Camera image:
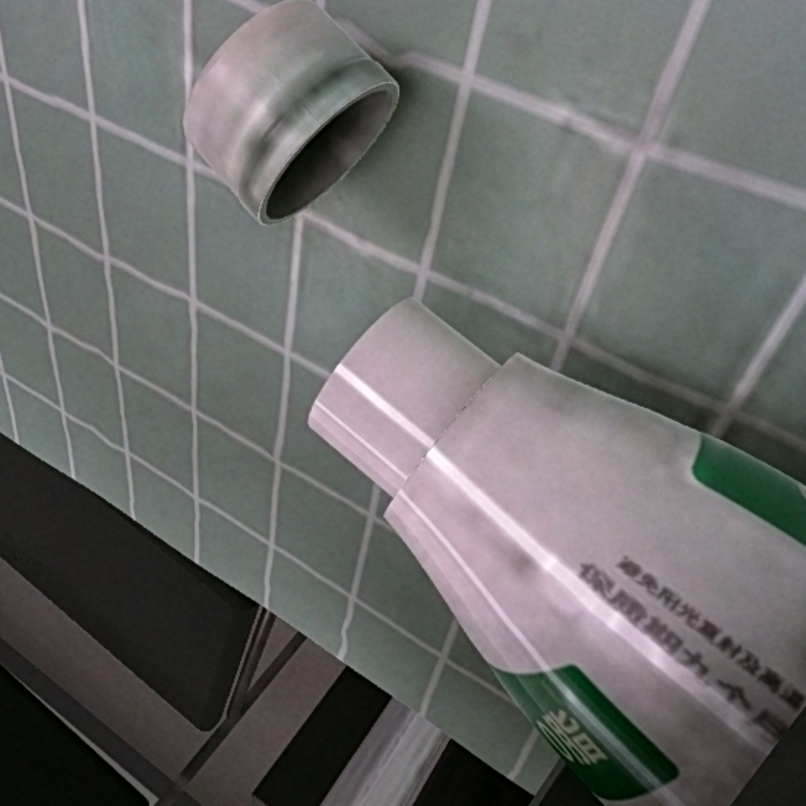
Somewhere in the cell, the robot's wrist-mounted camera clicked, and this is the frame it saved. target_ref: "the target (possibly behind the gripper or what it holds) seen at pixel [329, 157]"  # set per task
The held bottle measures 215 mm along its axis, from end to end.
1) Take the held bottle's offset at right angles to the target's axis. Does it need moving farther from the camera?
Yes.
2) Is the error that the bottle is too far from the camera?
No
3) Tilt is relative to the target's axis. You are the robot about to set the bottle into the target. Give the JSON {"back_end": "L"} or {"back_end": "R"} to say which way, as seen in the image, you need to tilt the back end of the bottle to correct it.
{"back_end": "L"}
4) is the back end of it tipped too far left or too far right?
right
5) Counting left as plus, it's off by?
22 mm
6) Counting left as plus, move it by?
-22 mm
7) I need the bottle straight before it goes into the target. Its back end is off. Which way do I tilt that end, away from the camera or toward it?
Away from the camera.
